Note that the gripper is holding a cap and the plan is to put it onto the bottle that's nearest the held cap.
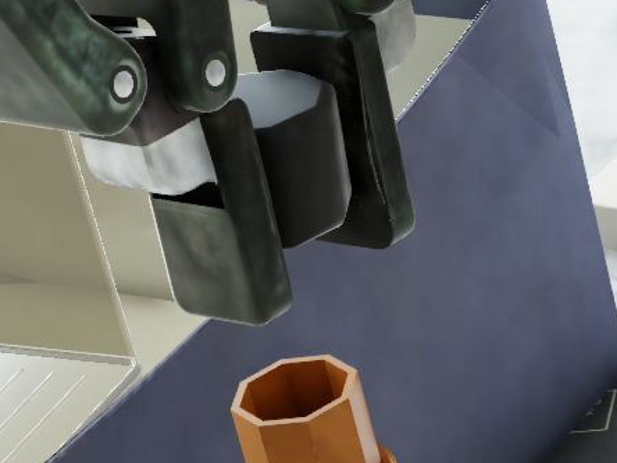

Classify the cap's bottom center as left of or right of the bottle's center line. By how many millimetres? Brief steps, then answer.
Bottom at (273, 220), bottle at (293, 390)
Gap along the axis ≈ 31.4 mm
Pushed straight on, it lands at (317, 381)
Its miss has a component of 25.3 px right
Scale that way ≈ 6.0 px/mm
Offset = 25.3 / 6.0 = 4.2 mm
Answer: right, 4.2 mm

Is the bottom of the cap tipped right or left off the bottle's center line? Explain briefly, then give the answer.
Bottom at (273, 220)
20 mm back along its center line: (253, 108)
If it were straight, that would be at (244, 113)
The difference has a component of 9.7 px right
At about 6.25 px/mm, that's 9.7 / 6.25 = 1.6 mm
Its top leans asin(1.6 / 20) = 5° that way, so its bottom points left
Answer: left

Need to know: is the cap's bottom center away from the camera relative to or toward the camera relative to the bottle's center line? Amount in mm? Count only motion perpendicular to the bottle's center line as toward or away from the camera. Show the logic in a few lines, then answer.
Bottom at (273, 220), bottle at (293, 390)
Gap along the axis ≈ 31.4 mm
Pushed straight on, it lands at (317, 381)
Its miss has a component of 1.8 px away from the camera
Scale that way ≈ 3.02 px/mm
Offset = 1.8 / 3.02 = 0.6 mm
Answer: away, 0.6 mm

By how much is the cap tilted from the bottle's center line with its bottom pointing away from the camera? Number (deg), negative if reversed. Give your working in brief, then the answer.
Bottom at (273, 220)
20 mm back along its center line: (253, 108)
If it were straight, that would be at (244, 113)
The difference has a component of 2.4 px away from the camera
At about 2.73 px/mm, that's 2.4 / 2.73 = 0.9 mm
Its top leans asin(0.9 / 20) = 3° that way, so its bottom points toward the camera
Answer: -3

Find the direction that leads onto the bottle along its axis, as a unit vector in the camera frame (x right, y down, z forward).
[0.25, 0.84, 0.49]

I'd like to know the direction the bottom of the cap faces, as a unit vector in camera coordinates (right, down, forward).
[0.18, 0.88, 0.45]

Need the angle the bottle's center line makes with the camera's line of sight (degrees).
60°

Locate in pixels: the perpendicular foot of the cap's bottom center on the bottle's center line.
(249, 228)

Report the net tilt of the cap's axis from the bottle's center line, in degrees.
5°
